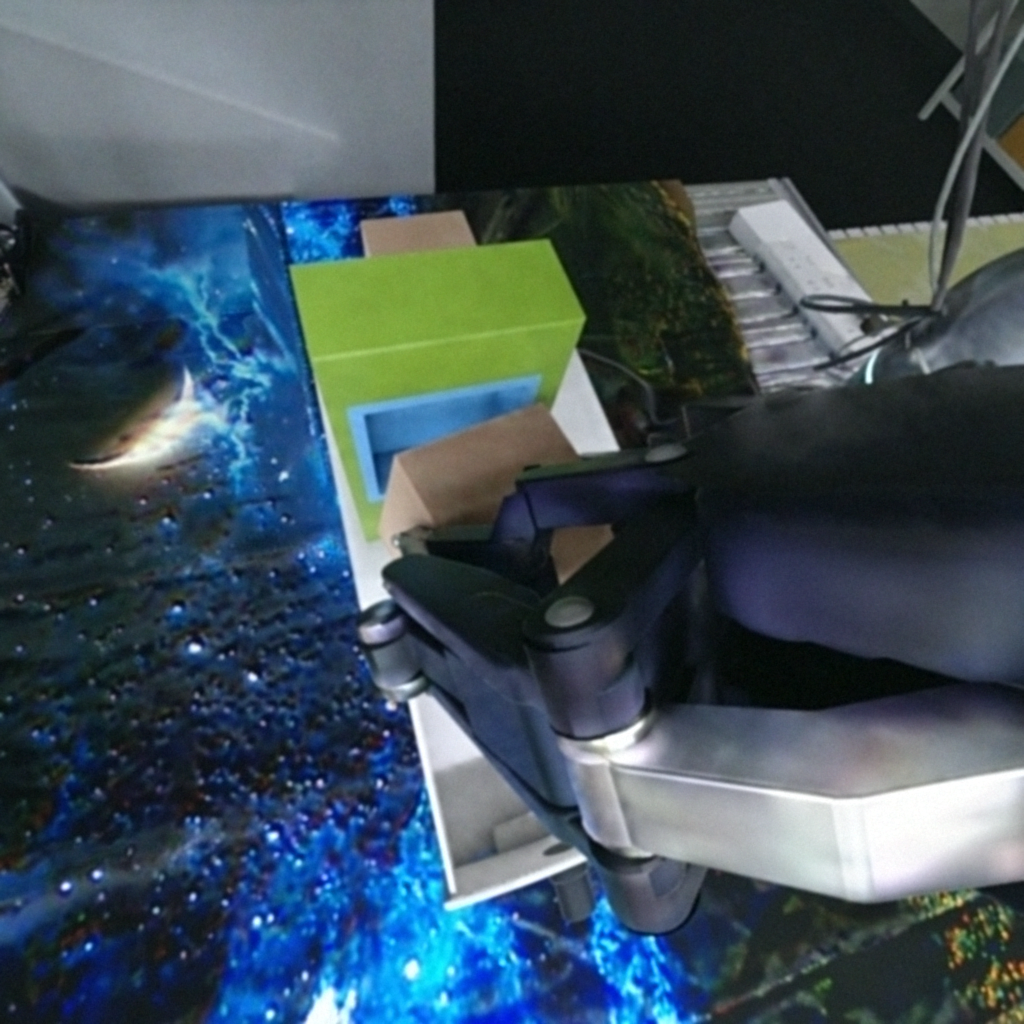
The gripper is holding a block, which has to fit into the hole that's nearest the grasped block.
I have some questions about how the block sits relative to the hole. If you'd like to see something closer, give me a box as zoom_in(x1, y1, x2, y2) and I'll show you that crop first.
zoom_in(240, 310, 590, 660)
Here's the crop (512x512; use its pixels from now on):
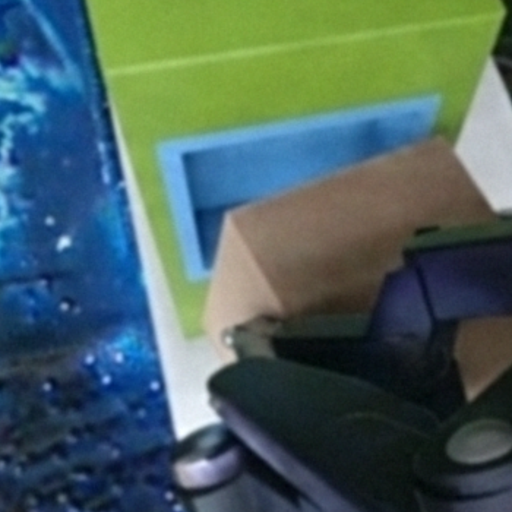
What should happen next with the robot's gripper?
Swing the block's back end 13° left and 7° toward the camera, pivoting on its leading end. Roll it 9° counterclockwise, as seen from its back end. Move the block 13 mm away from the camera. Then slide it straight in.
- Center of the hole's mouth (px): (301, 198)
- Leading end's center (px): (313, 233)
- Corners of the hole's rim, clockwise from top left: (180, 153), (419, 110), (386, 231), (203, 271)
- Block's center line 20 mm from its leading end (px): (353, 300)
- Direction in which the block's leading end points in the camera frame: [-0.52, -0.83, 0.21]
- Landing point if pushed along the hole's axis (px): (294, 175)
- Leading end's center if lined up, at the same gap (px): (318, 254)
